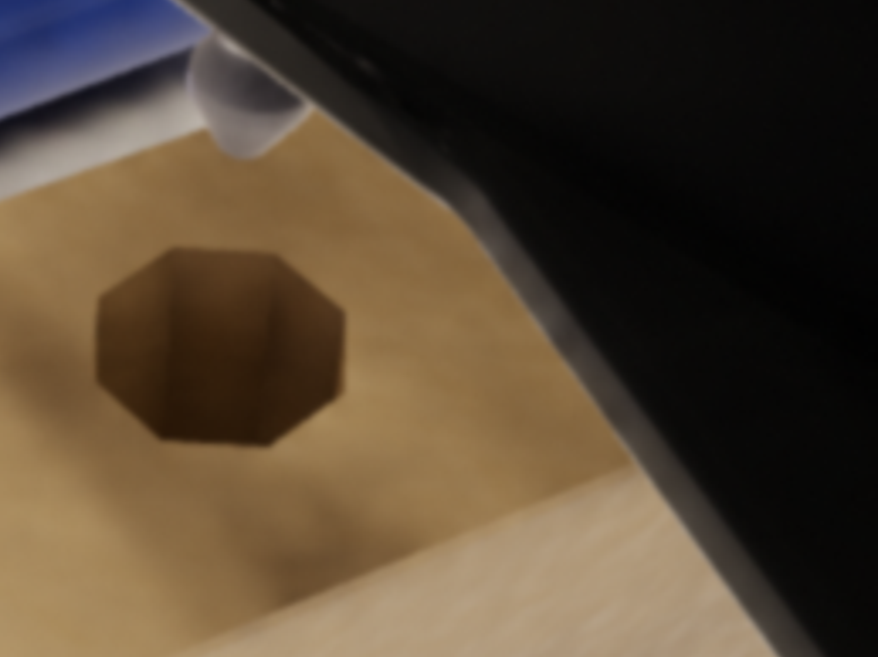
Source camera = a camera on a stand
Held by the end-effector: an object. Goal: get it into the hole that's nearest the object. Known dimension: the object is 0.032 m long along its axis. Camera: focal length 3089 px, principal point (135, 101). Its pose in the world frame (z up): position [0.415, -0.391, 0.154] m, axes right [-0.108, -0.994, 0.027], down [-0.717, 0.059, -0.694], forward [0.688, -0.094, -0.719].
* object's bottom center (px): (240, 145)
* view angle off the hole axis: 40°
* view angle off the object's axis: 48°
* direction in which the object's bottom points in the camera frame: [-0.11, 0.74, 0.66]
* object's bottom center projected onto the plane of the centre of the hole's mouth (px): (221, 399)
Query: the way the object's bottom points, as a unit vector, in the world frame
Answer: [-0.07, 0.10, -0.99]
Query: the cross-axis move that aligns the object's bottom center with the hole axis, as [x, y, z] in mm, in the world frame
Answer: [3.6, -0.4, 0.0]
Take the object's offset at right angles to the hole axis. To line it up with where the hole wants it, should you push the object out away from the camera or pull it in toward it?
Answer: Push out
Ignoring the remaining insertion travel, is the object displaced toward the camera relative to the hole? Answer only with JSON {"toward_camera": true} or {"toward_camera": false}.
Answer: {"toward_camera": true}
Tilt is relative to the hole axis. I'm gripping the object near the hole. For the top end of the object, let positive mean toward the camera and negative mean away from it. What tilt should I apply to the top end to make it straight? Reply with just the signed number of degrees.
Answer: 5
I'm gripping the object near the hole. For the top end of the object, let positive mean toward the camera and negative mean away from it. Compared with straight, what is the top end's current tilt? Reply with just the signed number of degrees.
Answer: -5
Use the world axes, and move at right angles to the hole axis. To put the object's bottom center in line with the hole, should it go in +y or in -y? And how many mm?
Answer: -y, 0.4 mm
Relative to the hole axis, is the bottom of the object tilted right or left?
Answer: left
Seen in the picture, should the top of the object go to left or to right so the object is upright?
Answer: left
